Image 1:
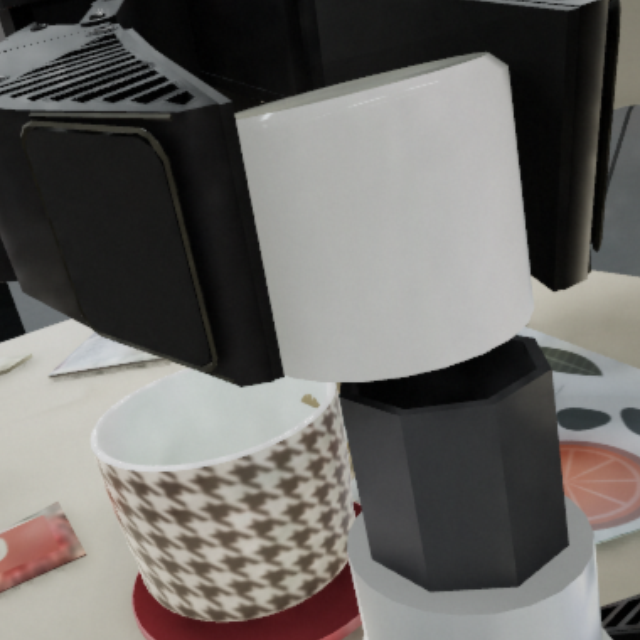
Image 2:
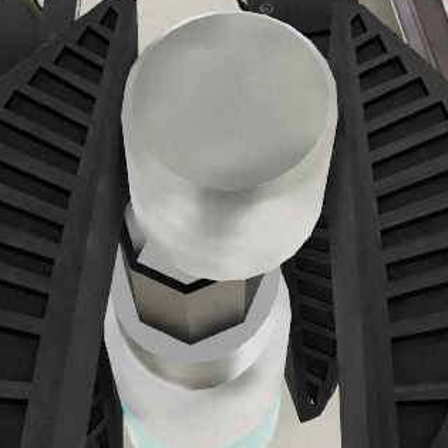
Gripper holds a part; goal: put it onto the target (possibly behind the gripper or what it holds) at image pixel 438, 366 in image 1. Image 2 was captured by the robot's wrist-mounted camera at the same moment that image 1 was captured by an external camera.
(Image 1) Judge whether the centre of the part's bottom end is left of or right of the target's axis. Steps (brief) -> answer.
Bottom at (388, 322), target at (438, 366)
Gap along the axis ≈ 7.8 mm
Pushed straight on, it lands at (399, 385)
Its miss has a component of 41.3 px left
Scale that way ≈ 8.78 px/mm
Offset = 41.3 / 8.78 = 4.7 mm
Answer: Left
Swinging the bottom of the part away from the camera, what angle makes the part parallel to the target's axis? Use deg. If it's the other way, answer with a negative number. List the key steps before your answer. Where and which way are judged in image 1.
Bottom at (388, 322)
20 mm back along its center line: (356, 144)
If it were straight, that would be at (357, 143)
The difference has a component of 0.4 px toward the camera
At about 1.0 px/mm, that's 0.4 / 1.0 = 0.4 mm
Its upper end leans asin(0.4 / 20) = 1° that way, so its bottom points away from the camera
Answer: -1
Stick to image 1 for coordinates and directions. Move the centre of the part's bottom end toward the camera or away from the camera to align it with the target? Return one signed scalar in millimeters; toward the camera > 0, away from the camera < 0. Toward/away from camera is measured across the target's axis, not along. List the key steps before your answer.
Image 1: bottom at (388, 322), target at (438, 366)
Image 2: bottom at (228, 181), target at (192, 212)
Let g be the gap along the axis, d the offset away from image 1's camera, and s the offset to the right in image 1
s ≈ -4.7 mm
In image 1 it looks 5.7 mm out along the axis: 0.92 g + 0.39 d + 0.01 s = 5.7
In image 2 it looks 4.0 mm out along the axis: 0.4 g - 0.8 d + 0.44 s = 4.0
Solving: g = 7.8 mm, d = -3.7 mm
Answer: -3.7
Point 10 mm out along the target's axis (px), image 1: (425, 287)
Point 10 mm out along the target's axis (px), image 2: (190, 184)
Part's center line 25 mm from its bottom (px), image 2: (231, 96)
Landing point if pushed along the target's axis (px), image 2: (228, 203)
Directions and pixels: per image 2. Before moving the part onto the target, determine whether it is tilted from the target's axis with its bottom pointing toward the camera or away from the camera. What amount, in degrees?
Toward, 1°
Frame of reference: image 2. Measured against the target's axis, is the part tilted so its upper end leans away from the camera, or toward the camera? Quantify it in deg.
Away, 1°
